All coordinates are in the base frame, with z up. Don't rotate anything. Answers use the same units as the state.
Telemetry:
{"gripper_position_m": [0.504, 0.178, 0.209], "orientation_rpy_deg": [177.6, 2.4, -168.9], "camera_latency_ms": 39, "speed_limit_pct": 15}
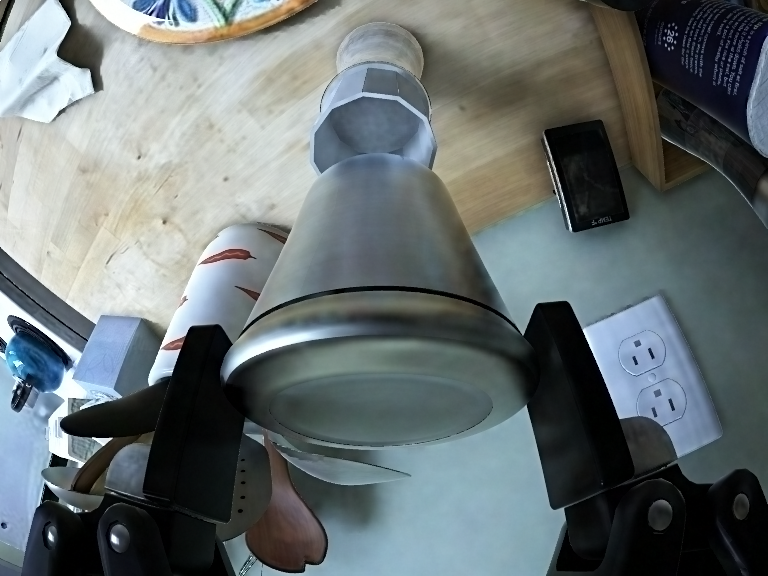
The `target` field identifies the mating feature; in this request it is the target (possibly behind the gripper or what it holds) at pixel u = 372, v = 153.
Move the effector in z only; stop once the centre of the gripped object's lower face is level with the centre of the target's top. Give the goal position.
[0.504, 0.178, 0.193]
